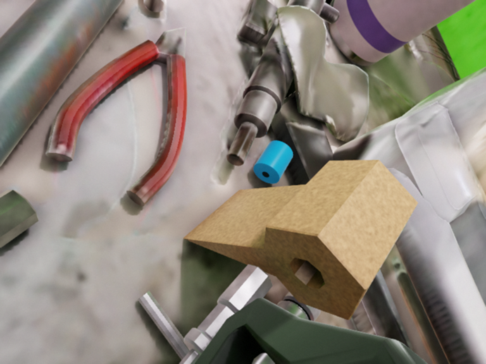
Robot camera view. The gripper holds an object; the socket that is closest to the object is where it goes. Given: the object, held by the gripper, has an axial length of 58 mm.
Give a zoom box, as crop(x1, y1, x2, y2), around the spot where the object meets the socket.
crop(160, 174, 350, 364)
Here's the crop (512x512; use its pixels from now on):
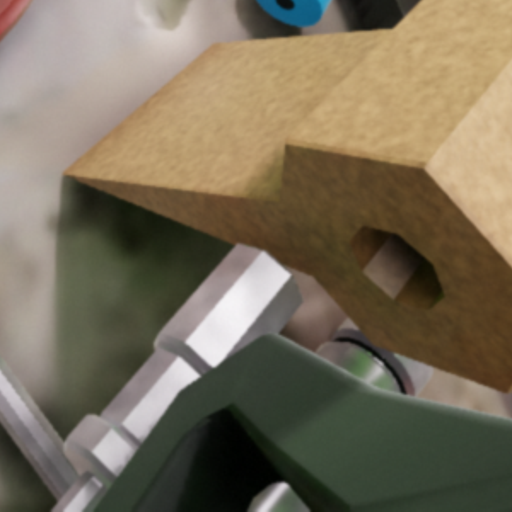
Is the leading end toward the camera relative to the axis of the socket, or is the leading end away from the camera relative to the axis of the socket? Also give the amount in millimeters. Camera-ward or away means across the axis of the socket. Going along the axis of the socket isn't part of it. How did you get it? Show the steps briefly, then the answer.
Leading end at x=268, y=274, socket at x=395, y=268
Gap along the axis ≈ 5.4 mm
Pushed straight in, it lands at x=292, y=247
Its miss has a component of 52.0 px away from the camera
Scale that way ≈ 3.72 px/mm
Offset = 52.0 / 3.72 = 14.0 mm
=> away, 14.0 mm
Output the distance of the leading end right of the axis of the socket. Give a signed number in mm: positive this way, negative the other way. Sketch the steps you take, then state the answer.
Leading end at x=268, y=274, socket at x=395, y=268
Gap along the axis ≈ 5.4 mm
Pushed straight in, it lands at x=292, y=247
Its miss has a component of 92.3 px left
Scale that way ≈ 7.87 px/mm
Offset = 92.3 / 7.87 = 11.7 mm
=> -11.7
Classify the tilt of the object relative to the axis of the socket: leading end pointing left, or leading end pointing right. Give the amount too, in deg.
left, 1 degree
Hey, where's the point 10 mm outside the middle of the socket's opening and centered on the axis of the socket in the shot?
x=350, y=326
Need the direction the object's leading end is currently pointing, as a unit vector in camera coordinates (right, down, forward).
[0.61, -0.55, 0.57]
